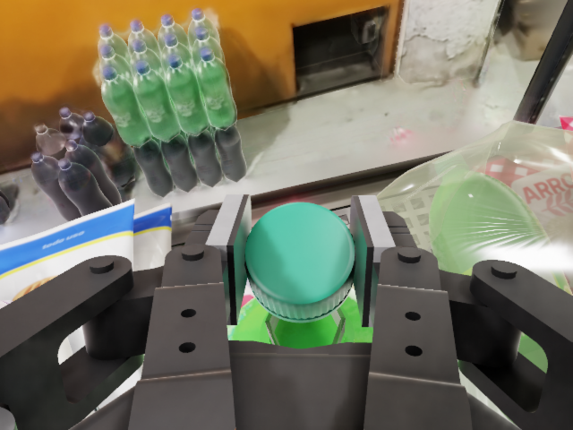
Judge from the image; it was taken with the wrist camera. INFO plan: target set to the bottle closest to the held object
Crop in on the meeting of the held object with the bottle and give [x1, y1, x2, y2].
[210, 220, 420, 430]
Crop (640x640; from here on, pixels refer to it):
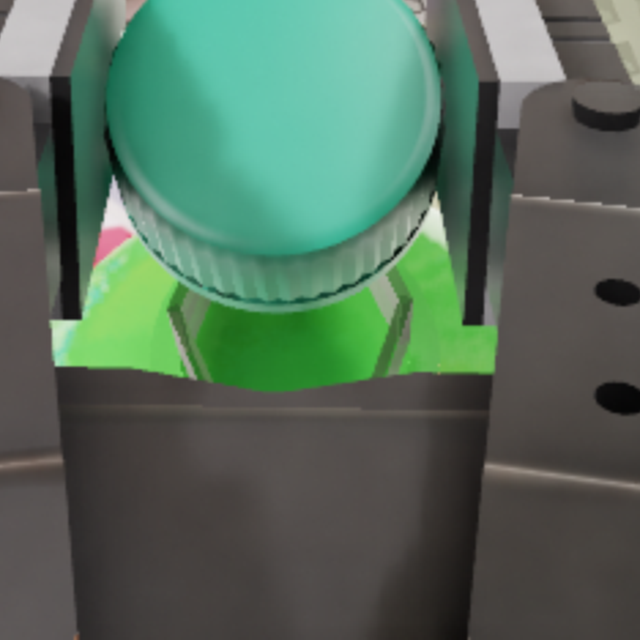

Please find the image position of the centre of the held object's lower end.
[277, 153]

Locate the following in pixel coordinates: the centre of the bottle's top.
[290, 303]

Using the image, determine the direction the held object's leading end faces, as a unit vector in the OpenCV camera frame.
[0.05, 0.44, 0.90]

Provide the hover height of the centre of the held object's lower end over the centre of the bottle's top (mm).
21.2 mm

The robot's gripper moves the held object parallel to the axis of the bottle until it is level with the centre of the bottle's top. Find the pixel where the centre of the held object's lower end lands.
[285, 240]

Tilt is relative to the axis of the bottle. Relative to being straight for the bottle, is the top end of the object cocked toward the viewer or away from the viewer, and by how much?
Toward the viewer, 6°

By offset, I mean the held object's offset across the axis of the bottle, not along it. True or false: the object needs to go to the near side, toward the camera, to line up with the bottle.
True

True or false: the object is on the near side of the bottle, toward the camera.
False
